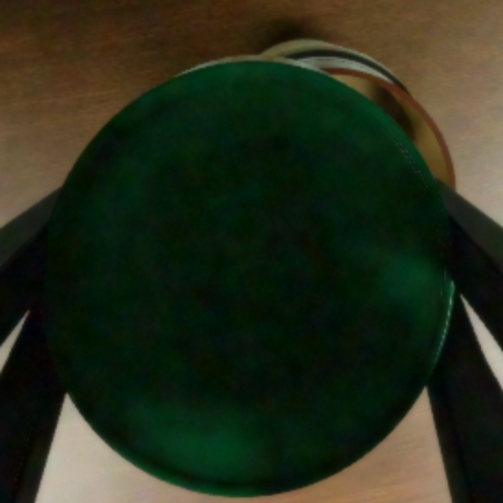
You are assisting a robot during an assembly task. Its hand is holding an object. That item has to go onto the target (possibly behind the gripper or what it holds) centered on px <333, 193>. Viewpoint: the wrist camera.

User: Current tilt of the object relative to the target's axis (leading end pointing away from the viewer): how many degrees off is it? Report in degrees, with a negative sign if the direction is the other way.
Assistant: 1.4
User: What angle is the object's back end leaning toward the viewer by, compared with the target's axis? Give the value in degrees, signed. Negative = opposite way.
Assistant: 1.4
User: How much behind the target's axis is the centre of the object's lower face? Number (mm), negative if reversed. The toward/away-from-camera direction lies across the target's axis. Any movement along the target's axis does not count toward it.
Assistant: -3.0
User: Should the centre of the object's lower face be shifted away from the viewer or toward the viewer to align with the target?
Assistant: Away
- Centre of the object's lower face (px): (254, 215)
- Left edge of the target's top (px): (208, 213)
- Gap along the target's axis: 11.1 mm
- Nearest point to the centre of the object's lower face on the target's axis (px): (341, 215)
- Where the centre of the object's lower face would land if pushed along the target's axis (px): (256, 192)
